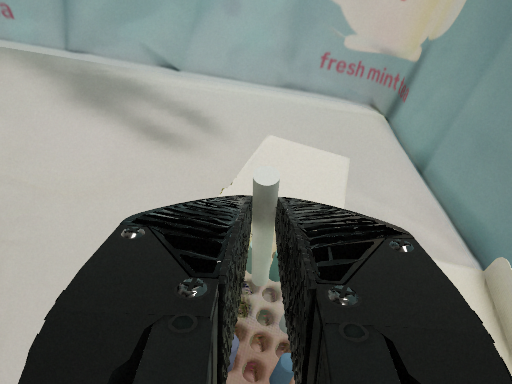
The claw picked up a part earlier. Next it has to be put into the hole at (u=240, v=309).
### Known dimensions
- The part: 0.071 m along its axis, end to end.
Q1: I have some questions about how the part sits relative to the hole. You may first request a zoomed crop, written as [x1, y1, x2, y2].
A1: [180, 220, 310, 350]
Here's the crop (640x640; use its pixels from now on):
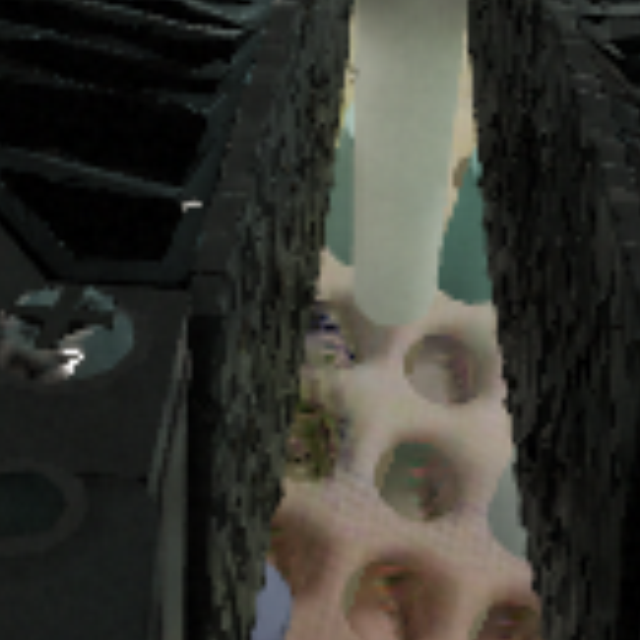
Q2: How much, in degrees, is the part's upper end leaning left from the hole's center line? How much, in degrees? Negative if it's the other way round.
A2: 7
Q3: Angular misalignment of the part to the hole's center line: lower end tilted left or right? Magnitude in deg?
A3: 7° right
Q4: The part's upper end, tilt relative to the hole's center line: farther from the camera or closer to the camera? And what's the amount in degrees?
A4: 12° closer
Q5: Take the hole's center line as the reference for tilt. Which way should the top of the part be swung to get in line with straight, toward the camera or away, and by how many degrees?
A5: Away from the camera, 12°
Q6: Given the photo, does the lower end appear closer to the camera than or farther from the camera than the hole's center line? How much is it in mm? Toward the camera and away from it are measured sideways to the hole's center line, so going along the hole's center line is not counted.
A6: 4.4 mm farther
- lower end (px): [393, 290]
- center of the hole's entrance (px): [299, 441]
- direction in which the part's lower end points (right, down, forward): [-0.02, 0.65, 0.76]
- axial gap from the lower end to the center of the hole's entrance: 22.0 mm
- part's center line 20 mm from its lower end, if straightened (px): [438, 152]
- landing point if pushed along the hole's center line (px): [351, 419]
